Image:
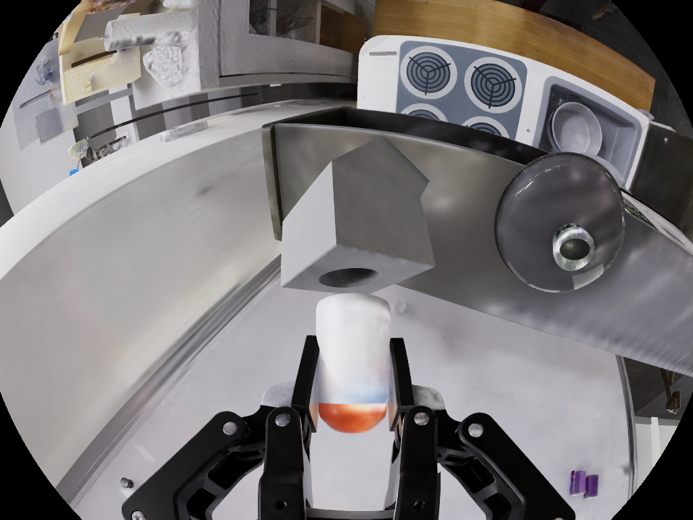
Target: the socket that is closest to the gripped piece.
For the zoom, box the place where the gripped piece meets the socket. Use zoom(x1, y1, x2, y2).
zoom(170, 200, 470, 500)
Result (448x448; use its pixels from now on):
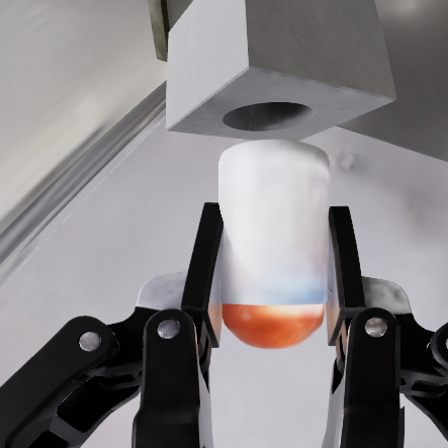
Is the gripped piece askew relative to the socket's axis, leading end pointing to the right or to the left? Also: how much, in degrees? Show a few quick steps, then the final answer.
Leading end at (274, 160)
50 mm back along its center line: (273, 320)
If it were straight, that would be at (286, 316)
The difference has a component of 13.1 px to the left
At about 3.41 px/mm, that's 13.1 / 3.41 = 3.8 mm
Its tail end leans asin(3.8 / 50) = 4° that way, so its leading end points to the right
Answer: right, 4°
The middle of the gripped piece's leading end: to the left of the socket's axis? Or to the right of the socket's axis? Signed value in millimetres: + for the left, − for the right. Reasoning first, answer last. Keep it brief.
Leading end at (274, 160), socket at (268, 118)
Gap along the axis ≈ 21.2 mm
Pushed straight in, it lands at (269, 98)
Its miss has a component of 2.2 px to the right
Scale that way ≈ 2.75 px/mm
Offset = 2.2 / 2.75 = 0.8 mm
Answer: -0.8
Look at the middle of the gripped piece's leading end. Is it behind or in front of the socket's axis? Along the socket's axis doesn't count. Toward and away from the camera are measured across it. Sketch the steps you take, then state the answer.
Leading end at (274, 160), socket at (268, 118)
Gap along the axis ≈ 21.2 mm
Pushed straight in, it lands at (269, 98)
Its miss has a component of 19.3 px toward the viewer
Scale that way ≈ 0.9 px/mm
Offset = 19.3 / 0.9 = 21.4 mm
Answer: in front
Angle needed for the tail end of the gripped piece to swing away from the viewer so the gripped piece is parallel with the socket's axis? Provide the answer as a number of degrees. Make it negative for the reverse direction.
+10
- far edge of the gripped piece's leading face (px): (274, 177)
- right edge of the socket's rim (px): (314, 114)
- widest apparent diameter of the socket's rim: 92 px
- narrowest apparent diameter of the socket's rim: 28 px
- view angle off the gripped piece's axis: 69°
